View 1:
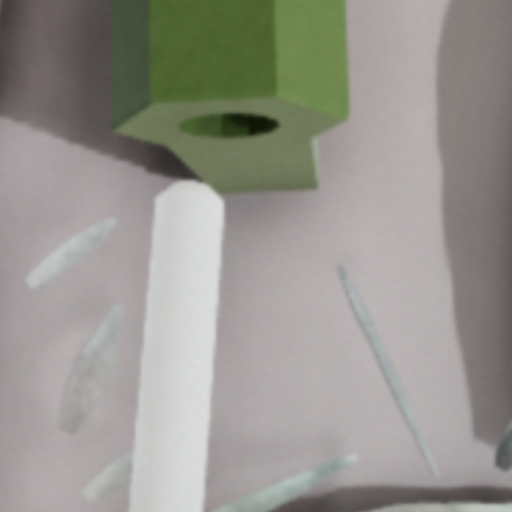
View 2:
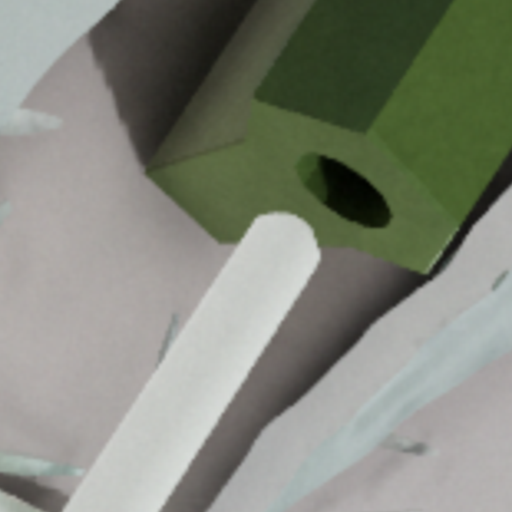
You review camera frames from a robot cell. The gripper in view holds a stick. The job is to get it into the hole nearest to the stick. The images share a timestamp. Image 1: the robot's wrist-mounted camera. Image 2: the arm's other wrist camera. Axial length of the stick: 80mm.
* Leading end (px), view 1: (191, 187)
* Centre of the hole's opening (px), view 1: (228, 125)
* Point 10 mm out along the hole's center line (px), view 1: (230, 219)
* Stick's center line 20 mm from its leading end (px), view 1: (176, 378)
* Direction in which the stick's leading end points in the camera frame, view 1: [0.08, -0.91, 0.40]
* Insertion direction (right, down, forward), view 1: [-0.01, -0.96, 0.26]
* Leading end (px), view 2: (295, 229)
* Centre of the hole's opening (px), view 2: (342, 191)
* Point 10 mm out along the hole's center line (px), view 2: (284, 279)
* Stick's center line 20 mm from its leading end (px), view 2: (180, 405)
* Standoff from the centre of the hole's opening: 7.1 mm
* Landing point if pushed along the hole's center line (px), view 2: (338, 163)
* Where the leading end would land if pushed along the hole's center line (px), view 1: (190, 119)
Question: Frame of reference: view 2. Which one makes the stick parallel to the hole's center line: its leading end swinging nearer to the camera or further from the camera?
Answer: Nearer
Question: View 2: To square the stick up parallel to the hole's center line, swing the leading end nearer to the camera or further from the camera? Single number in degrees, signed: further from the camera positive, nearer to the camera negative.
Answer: -10
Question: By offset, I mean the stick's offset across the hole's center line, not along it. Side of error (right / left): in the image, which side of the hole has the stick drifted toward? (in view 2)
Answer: Left
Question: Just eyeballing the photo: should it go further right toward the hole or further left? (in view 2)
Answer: It should go further right.
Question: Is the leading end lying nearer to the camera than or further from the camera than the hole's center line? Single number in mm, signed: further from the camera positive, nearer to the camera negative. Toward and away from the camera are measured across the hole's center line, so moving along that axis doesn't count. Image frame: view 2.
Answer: -4.5
